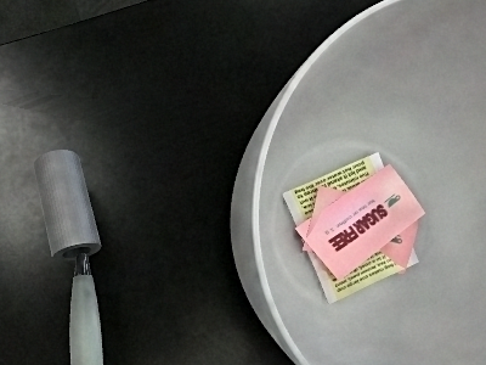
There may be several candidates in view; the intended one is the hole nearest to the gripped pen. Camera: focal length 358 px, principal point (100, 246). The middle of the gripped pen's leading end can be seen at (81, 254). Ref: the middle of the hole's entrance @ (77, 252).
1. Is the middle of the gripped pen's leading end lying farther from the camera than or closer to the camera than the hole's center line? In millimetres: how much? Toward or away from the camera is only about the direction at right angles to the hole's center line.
0.2 mm closer
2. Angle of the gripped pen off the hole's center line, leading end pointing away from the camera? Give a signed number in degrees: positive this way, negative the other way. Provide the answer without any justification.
-0.4
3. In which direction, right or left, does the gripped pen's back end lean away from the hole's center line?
Left
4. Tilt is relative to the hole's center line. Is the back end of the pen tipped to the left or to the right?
left
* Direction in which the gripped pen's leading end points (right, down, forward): [-0.06, -0.95, 0.30]
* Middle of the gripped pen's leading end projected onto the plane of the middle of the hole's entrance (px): (81, 251)
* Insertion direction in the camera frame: [-0.23, -0.93, 0.30]
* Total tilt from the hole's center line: 10.1°
